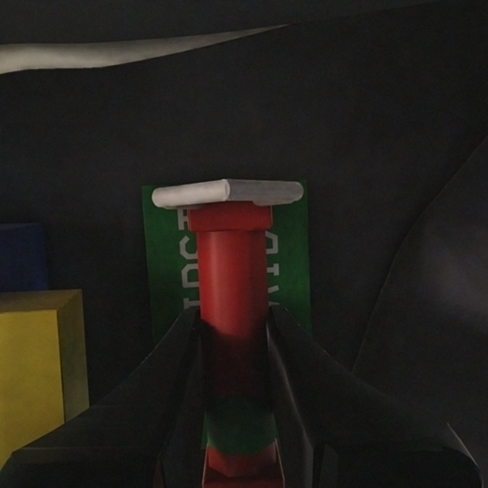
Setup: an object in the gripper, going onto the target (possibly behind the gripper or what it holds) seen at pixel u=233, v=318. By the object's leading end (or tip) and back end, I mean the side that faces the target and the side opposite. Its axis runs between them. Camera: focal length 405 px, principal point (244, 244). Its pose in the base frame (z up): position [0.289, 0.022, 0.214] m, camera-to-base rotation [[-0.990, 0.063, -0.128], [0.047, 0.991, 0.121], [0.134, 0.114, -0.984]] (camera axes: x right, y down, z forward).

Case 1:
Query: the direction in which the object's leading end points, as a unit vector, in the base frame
[-0.10, 0.08, -0.99]
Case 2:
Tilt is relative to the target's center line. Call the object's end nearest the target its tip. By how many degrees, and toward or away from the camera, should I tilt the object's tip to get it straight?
6.0 degrees, toward the camera.
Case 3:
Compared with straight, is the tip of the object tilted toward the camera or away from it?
The tip is tilted 6.0° away from the camera.
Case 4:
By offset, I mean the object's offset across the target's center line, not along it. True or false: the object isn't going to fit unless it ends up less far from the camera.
False
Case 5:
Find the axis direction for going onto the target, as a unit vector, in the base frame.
[0.00, 0.00, -1.00]
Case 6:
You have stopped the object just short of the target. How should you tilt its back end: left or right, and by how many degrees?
Right, 4.5°
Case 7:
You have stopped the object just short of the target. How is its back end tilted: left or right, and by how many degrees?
Left, 4.5°
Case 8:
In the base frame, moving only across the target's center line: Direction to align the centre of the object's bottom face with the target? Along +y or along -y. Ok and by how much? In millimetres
0.7 mm +y
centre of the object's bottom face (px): (236, 334)
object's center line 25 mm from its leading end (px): (237, 360)
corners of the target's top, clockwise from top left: (139, 185), (308, 177), (315, 436), (161, 455)
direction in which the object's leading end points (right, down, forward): [-0.03, -0.04, 1.00]
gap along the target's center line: 18.9 mm
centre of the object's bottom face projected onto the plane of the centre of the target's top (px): (230, 317)
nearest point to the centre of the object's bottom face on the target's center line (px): (239, 336)
